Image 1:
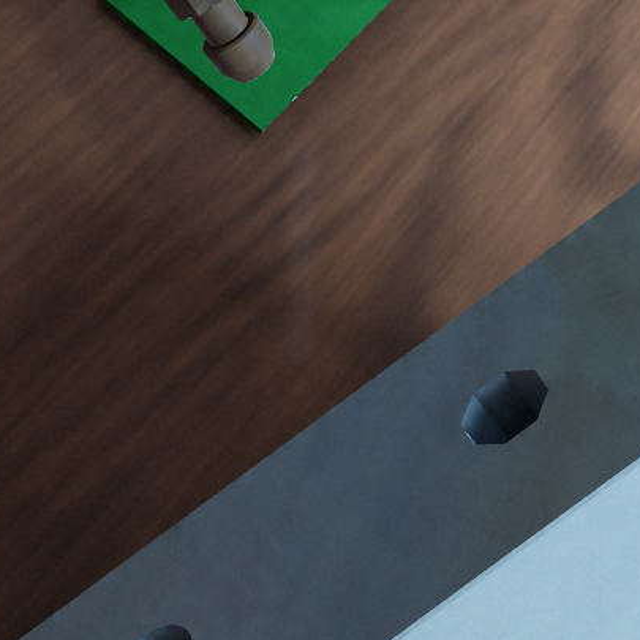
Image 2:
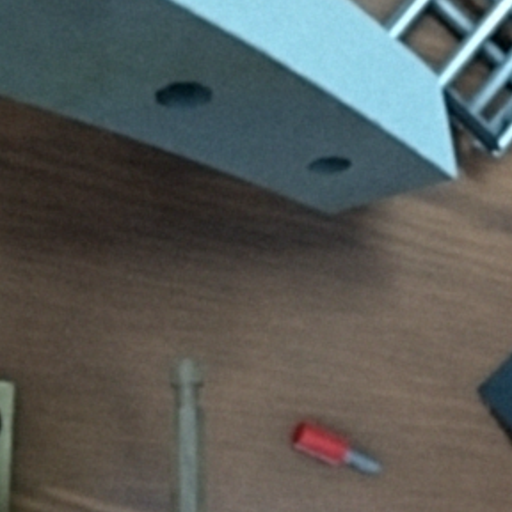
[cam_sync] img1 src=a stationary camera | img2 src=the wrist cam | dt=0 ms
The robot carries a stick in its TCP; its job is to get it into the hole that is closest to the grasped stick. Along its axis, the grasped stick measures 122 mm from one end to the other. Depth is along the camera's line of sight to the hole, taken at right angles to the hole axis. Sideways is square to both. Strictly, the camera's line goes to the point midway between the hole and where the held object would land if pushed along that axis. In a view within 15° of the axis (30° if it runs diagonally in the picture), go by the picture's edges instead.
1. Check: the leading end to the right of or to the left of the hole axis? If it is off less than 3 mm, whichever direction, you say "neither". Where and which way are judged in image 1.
neither
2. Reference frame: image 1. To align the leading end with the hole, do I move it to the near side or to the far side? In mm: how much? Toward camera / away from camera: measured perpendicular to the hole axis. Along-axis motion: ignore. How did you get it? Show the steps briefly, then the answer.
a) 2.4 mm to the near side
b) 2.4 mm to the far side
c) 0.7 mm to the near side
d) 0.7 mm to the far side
Image 1: leading end at (256, 68), hole at (504, 407)
Image 2: leading end at (186, 359), hole at (183, 96)
Let g be the gap along the axis, d the offset away from image 1's camera, and s the offset to the right in image 1
s ≈ 1.9 mm
In image 1 it looks 52.6 mm out along the axis: 0.77 g + 0.63 d = 52.6
In image 2 it looks -3.0 mm across the axis (right is positive): -0.7 d - 0.71 s = -3.0
Solving: g = 66.4 mm, d = 2.4 mm
So: a
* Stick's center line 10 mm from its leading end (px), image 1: (209, 5)
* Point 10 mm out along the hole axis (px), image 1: (471, 365)
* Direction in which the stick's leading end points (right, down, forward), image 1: [0.44, 0.63, 0.63]
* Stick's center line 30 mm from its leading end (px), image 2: (187, 493)
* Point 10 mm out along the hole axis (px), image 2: (185, 131)
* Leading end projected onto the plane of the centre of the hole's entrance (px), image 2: (171, 97)
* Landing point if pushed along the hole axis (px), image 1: (508, 391)
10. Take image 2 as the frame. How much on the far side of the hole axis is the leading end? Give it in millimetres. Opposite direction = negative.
0.3
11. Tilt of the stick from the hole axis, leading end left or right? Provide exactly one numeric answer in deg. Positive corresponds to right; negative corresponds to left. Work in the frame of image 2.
3
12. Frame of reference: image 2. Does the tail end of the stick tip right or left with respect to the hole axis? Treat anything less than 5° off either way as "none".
none
